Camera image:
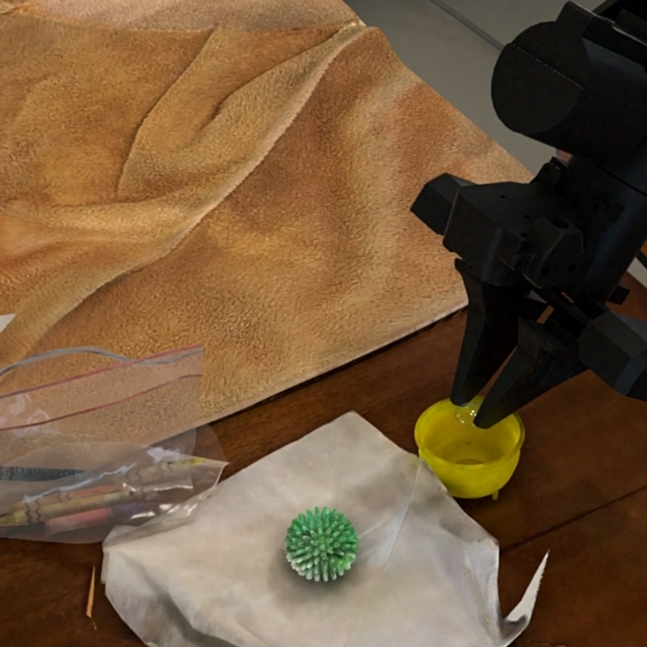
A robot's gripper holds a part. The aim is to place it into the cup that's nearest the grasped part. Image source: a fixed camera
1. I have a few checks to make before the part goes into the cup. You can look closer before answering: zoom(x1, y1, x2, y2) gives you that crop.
zoom(360, 330, 580, 550)
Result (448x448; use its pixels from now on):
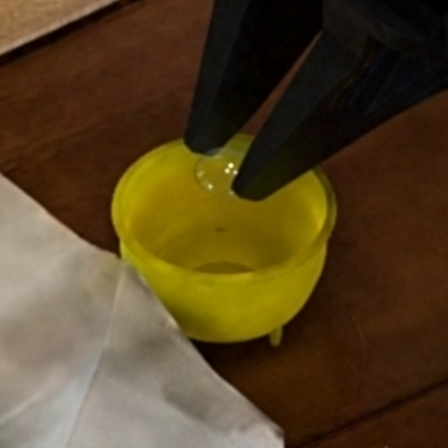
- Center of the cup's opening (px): (223, 204)
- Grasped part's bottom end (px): (226, 183)
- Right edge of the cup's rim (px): (326, 203)
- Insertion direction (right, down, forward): [0.05, 0.77, 0.63]
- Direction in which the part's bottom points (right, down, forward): [-0.08, 0.84, 0.54]
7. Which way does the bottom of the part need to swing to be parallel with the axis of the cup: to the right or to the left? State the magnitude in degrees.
Right, 7.2 degrees
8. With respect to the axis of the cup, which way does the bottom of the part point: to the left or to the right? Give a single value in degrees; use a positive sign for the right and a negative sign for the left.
-7.2
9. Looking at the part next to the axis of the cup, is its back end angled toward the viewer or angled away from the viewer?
Away
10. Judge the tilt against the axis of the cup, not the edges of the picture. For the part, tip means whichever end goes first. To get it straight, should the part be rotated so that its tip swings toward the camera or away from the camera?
Away from the camera
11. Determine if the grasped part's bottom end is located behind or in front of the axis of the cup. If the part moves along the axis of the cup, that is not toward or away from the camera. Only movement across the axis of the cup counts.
Behind
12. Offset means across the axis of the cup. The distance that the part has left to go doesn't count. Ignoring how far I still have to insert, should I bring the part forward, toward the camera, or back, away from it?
I should bring it forward.
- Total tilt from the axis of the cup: 9.8 degrees
